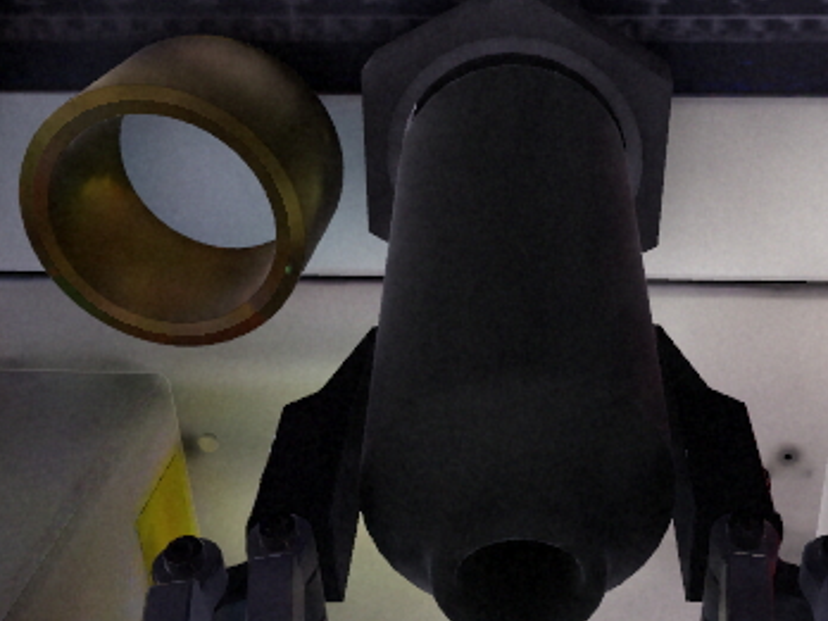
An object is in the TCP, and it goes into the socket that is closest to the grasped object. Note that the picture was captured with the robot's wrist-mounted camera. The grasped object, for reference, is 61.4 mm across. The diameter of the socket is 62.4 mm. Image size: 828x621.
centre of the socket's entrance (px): (513, 162)
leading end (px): (513, 168)
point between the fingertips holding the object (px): (516, 330)
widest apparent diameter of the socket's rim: 225 px
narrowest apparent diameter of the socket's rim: 207 px
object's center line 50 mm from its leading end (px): (514, 264)
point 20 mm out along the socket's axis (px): (507, 191)
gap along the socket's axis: 0.0035 m
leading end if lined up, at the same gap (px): (512, 167)
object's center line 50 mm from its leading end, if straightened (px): (497, 252)
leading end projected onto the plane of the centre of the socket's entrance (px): (514, 163)
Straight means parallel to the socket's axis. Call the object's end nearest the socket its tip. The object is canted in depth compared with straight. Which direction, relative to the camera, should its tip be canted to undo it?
Away from the camera
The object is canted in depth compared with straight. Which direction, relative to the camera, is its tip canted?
Toward the camera
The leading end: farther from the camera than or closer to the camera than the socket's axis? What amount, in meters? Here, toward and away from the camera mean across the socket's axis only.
farther, 0.0004 m
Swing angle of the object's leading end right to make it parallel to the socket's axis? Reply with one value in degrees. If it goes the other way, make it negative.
5
